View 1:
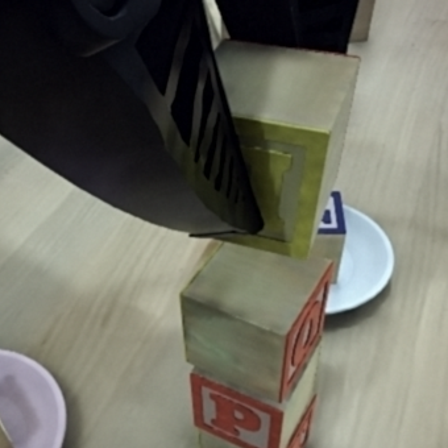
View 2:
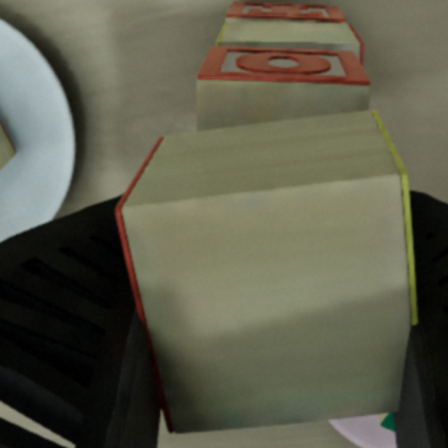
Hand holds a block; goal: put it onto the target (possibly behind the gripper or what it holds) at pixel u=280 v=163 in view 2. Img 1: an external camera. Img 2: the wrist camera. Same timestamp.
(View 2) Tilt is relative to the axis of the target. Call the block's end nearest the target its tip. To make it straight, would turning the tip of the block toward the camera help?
Yes
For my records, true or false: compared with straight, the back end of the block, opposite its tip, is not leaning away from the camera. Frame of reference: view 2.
True
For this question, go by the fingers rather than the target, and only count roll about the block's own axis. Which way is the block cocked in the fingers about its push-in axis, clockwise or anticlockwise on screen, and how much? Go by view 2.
anticlockwise, 7°
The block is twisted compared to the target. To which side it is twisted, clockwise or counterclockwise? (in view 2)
Counterclockwise
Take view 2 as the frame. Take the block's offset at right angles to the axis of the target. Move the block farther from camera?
No
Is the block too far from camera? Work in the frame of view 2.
Yes
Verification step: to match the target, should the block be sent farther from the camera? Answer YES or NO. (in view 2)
NO
